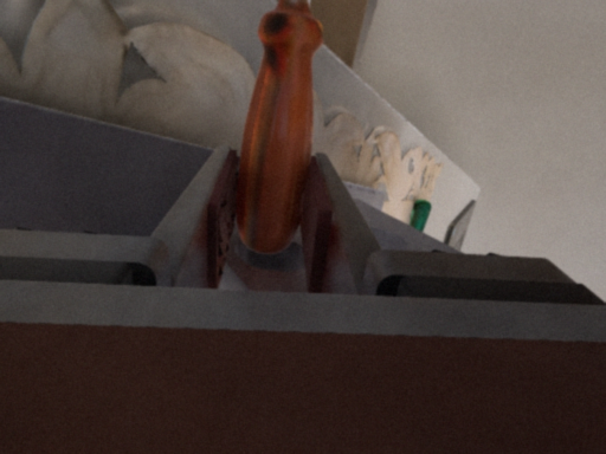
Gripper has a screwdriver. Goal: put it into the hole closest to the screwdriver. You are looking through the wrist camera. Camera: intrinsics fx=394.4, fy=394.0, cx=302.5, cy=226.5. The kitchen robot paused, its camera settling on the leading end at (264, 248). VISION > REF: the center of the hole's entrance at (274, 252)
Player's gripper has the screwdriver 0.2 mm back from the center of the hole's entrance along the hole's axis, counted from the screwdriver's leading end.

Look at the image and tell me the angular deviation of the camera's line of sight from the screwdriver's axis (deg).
63°
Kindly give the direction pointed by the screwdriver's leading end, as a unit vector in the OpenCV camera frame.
[-0.15, 0.91, 0.39]
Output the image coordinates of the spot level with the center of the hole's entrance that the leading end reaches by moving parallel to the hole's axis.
(264, 249)
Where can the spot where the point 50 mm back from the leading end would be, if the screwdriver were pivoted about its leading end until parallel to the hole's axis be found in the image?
(287, 79)
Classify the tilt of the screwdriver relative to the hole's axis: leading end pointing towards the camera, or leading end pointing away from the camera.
away
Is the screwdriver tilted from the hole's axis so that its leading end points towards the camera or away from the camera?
away
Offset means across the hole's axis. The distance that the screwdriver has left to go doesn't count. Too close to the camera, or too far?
Too far.
